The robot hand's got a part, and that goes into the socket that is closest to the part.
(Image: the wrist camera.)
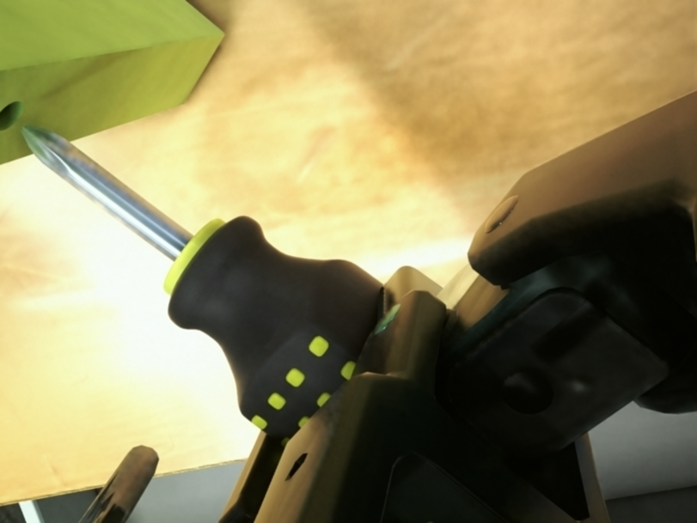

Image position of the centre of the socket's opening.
(9, 116)
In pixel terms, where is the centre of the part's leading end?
(24, 128)
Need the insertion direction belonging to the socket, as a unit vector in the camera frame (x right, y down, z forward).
[-0.77, -0.64, -0.04]
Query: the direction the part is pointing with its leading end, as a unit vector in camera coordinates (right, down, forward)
[-0.80, -0.60, 0.01]
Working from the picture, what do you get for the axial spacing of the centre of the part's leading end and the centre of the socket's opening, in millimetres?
3.4 mm
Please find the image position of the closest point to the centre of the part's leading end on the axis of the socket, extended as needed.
(23, 127)
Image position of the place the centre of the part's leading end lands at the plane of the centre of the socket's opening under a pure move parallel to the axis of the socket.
(9, 116)
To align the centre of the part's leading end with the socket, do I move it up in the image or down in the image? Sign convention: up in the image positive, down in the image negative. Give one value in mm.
0.0
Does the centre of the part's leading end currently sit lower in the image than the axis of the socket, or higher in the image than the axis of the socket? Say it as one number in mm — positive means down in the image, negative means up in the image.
0.0
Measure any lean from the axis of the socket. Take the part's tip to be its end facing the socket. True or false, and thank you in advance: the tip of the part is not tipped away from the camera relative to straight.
False
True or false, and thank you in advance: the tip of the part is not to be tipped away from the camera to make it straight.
True
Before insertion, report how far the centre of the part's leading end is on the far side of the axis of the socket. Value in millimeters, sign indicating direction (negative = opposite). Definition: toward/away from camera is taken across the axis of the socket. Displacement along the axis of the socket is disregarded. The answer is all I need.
0.3
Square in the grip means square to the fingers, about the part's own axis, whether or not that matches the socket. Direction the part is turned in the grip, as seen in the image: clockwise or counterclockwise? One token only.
counterclockwise
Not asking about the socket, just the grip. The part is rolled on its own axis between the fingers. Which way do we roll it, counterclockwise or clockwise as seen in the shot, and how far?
Clockwise, 21.9°
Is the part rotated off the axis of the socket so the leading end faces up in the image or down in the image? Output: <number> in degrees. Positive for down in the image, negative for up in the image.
2.2
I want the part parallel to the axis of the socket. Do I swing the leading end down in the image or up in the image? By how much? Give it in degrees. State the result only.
Up, 2.2°
